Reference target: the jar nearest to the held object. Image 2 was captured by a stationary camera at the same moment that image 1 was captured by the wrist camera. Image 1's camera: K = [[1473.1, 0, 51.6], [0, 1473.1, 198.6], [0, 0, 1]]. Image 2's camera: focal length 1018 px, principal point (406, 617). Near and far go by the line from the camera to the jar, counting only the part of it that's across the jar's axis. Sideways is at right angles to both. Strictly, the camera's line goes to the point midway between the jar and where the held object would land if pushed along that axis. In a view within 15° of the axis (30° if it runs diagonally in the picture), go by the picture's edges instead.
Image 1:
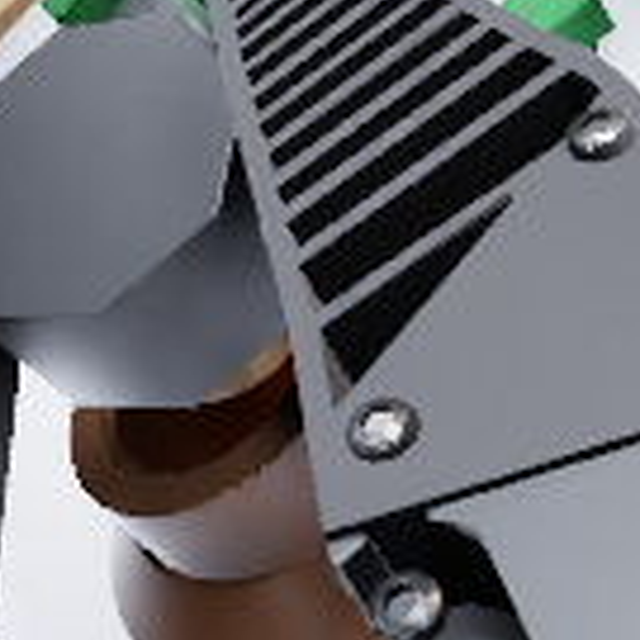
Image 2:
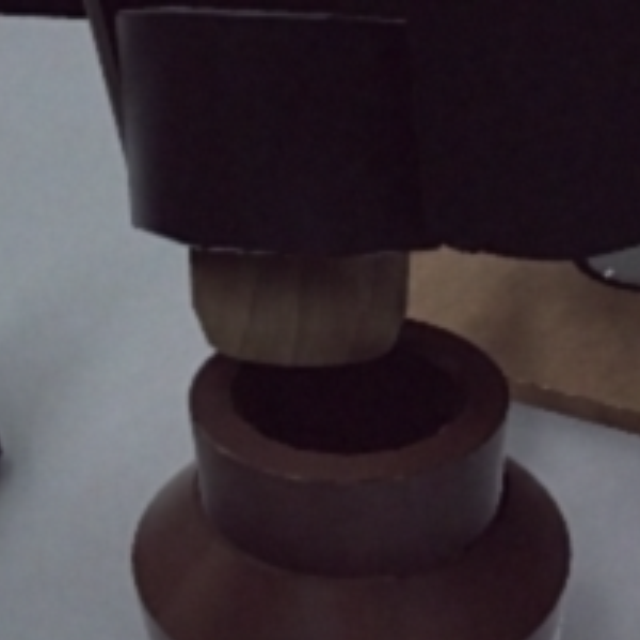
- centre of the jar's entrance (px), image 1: (200, 368)
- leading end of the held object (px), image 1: (219, 312)
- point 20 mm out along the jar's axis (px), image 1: (81, 247)
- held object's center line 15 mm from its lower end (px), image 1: (150, 239)
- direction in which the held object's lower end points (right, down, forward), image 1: [0.50, 0.50, 0.70]
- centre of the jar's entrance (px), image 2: (350, 386)
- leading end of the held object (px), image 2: (300, 343)
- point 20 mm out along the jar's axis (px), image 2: (345, 195)
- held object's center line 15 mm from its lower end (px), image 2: (300, 188)
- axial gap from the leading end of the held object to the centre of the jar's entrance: 0.004 m
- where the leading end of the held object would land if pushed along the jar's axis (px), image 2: (302, 378)
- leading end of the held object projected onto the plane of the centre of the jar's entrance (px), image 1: (242, 336)

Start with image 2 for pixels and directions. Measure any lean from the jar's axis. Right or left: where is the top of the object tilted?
right

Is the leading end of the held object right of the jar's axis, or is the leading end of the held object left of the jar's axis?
left

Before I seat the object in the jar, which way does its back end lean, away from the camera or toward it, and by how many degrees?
Away from the camera, by 15 degrees.

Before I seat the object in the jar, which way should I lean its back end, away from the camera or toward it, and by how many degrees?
Toward the camera, by 15 degrees.
